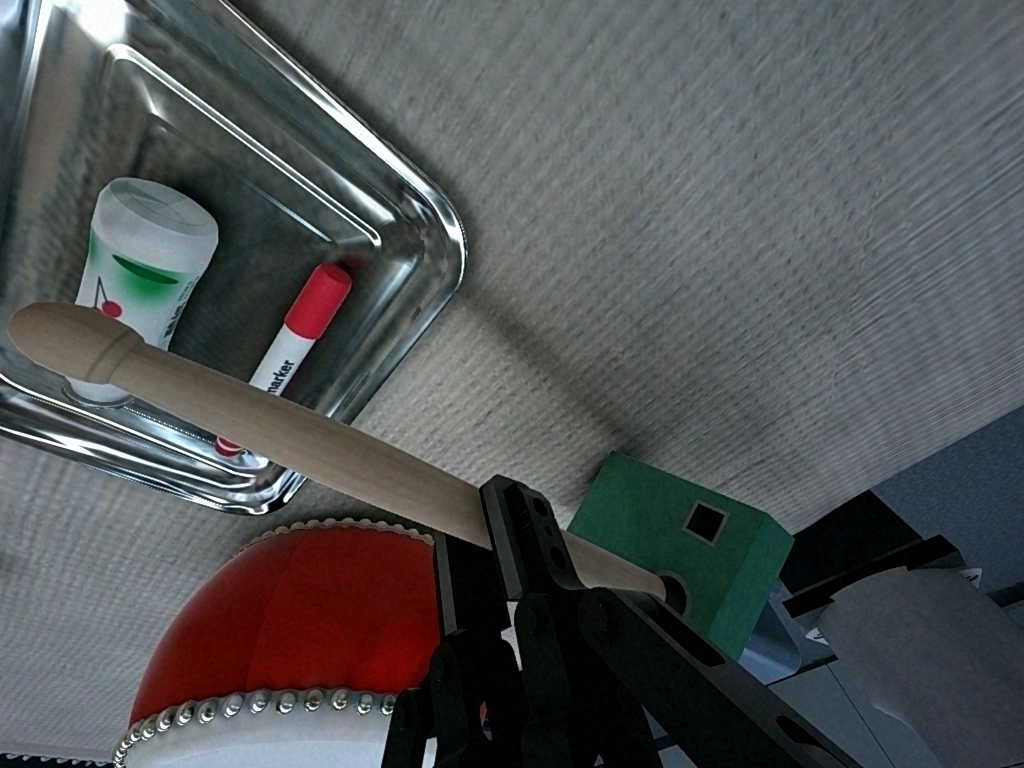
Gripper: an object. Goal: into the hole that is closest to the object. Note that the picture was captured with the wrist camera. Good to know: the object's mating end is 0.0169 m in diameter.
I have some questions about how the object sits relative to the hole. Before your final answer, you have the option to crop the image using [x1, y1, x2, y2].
[580, 480, 760, 660]
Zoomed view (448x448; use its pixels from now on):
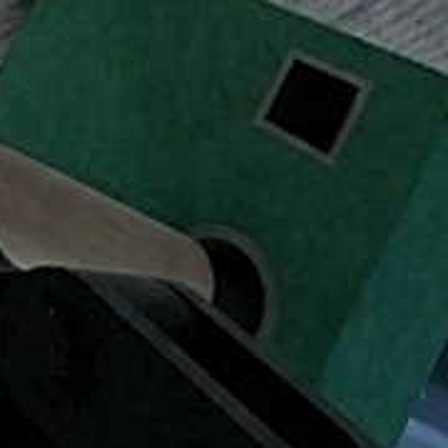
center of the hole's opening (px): (213, 294)
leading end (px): (178, 279)
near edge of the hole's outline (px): (261, 320)
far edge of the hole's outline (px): (168, 269)
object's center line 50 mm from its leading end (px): (38, 219)
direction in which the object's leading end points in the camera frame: [0.69, 0.51, 0.52]
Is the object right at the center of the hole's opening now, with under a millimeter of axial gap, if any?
no
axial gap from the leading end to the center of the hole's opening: 7.3 mm
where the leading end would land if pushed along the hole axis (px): (197, 290)
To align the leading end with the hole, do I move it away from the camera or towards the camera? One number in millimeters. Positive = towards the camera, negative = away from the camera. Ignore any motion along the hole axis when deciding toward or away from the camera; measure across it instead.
3.4
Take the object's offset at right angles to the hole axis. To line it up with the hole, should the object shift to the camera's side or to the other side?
the camera's side
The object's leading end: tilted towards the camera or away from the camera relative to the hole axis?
away
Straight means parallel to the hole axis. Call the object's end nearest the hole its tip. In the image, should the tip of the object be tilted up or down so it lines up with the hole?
down
